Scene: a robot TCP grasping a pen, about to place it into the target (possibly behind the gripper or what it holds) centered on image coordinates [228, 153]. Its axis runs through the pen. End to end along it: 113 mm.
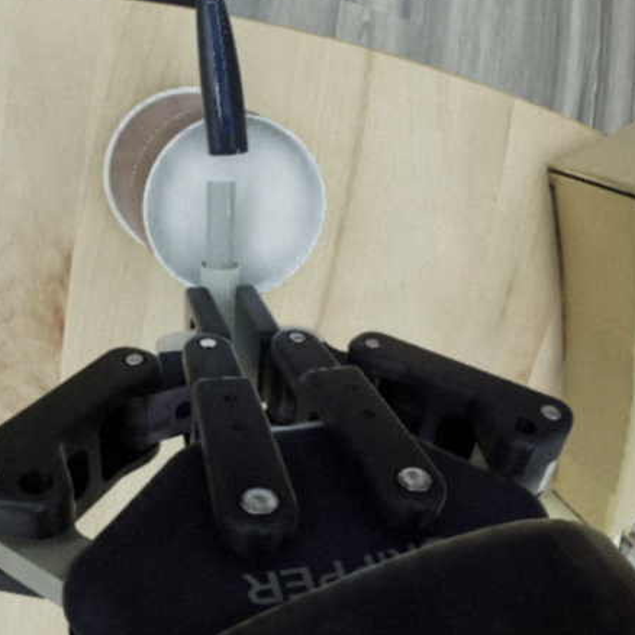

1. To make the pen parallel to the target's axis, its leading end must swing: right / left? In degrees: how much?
Left, 6°

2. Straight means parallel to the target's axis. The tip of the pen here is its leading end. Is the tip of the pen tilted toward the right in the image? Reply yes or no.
yes
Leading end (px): (221, 179)
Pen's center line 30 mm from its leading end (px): (219, 274)
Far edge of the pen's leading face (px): (221, 177)
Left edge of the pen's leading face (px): (206, 179)
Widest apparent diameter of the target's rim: 34 px
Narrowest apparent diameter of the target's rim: 3 px
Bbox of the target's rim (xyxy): [211, 151, 245, 155]
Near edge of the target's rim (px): (229, 155)
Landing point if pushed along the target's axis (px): (218, 154)
